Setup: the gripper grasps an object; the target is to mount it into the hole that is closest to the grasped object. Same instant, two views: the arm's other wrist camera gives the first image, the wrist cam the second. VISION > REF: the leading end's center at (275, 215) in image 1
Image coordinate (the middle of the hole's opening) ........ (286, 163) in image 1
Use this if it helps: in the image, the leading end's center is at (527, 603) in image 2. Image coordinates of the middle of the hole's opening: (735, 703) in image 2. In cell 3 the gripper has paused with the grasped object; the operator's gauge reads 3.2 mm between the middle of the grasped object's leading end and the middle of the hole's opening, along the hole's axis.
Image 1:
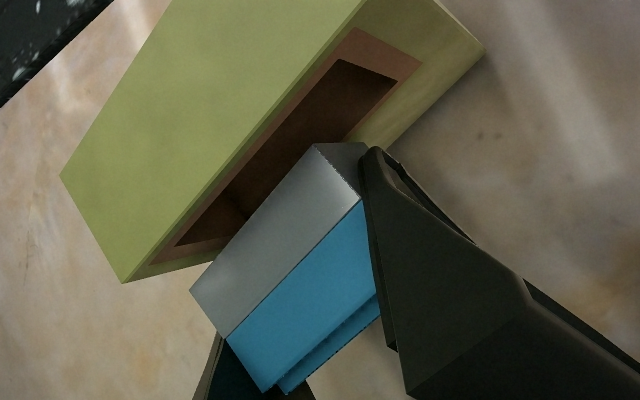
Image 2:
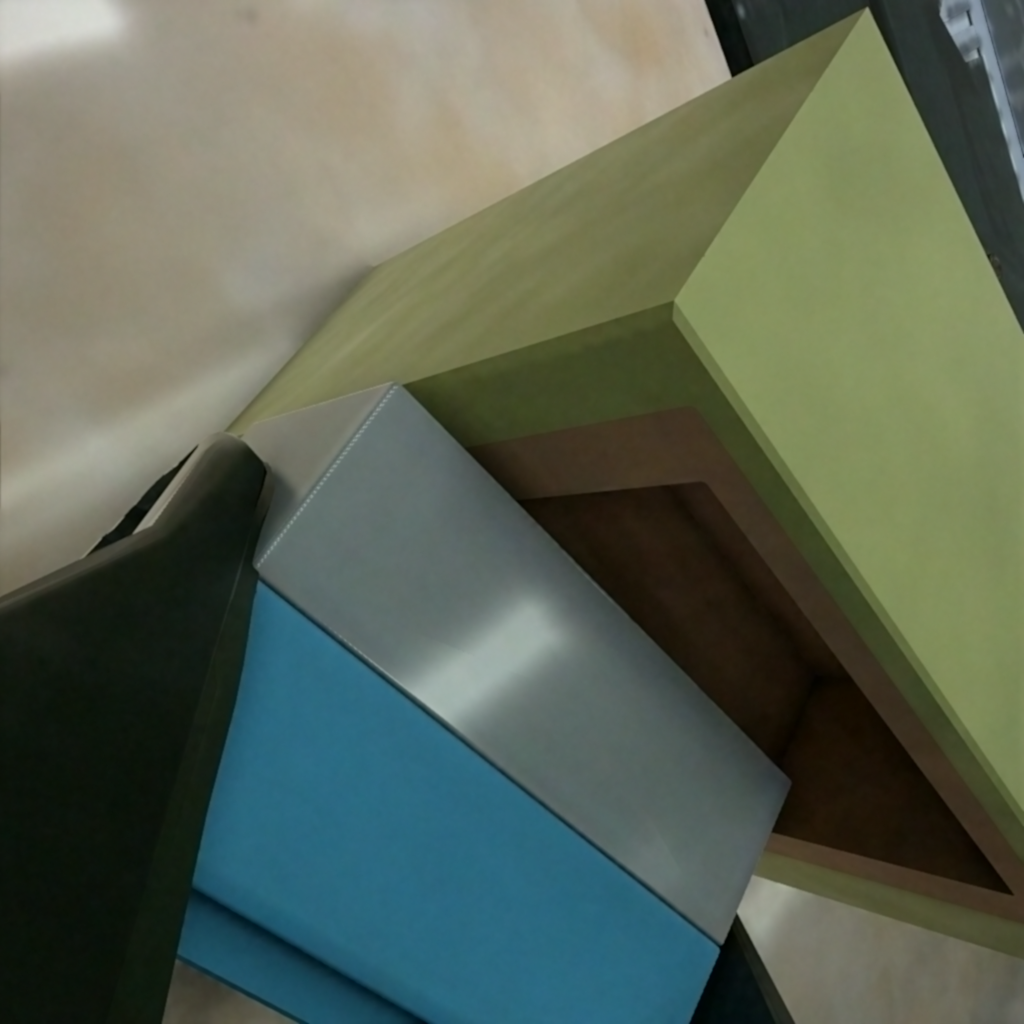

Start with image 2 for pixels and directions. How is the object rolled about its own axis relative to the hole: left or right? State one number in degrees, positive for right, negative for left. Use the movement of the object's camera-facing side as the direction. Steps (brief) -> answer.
Across its leading end, its midline runs from (314, 403) to (687, 755)
Matched to the hole, that would run from (316, 402) to (684, 754)
So it's rolled about 1° left
Answer: -1
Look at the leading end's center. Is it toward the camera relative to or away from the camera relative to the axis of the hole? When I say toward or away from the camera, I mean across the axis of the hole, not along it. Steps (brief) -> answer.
Image 2: leading end at (527, 603), hole at (735, 703)
Image 1: leading end at (275, 215), hole at (286, 163)
Let g be the gap along the axis, d the offset away from image 2's camera, and s the offset to the right in image 2
s ≈ -24.7 mm
In image 2 it looks 0.4 mm out along the axis: 0.92 g + 0.39 d + 0.05 s = 0.4
In image 1 it looks -12.4 mm across the axis (right is positive): 0.93 d + 0.38 s = -12.4
Solving: g = 3.2 mm, d = -3.2 mm
Answer: Toward
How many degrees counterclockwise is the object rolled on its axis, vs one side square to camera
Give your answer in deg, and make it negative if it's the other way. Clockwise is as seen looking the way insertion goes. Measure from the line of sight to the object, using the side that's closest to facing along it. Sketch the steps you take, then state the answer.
Across its leading end, its midline runs from (314, 403) to (687, 755)
Square to the camera, that would run from (283, 453) to (780, 760)
So it's rolled about 33° clockwise
Answer: -33
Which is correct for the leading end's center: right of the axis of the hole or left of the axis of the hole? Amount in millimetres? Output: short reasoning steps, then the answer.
Leading end at (527, 603), hole at (735, 703)
Gap along the axis ≈ 3.2 mm
Pushed straight in, it lands at (541, 581)
Its miss has a component of 228.8 px left
Scale that way ≈ 9.28 px/mm
Offset = 228.8 / 9.28 = 24.7 mm
Answer: 24.7 mm left
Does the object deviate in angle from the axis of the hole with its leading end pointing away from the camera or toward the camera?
Toward
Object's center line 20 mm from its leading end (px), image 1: (316, 265)
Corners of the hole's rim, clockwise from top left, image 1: (338, 58), (398, 80), (253, 231), (173, 247)
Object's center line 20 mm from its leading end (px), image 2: (428, 765)
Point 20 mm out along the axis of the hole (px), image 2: (656, 872)
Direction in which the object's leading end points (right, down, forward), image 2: [0.50, -0.77, 0.39]
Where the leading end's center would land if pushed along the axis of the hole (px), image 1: (270, 207)
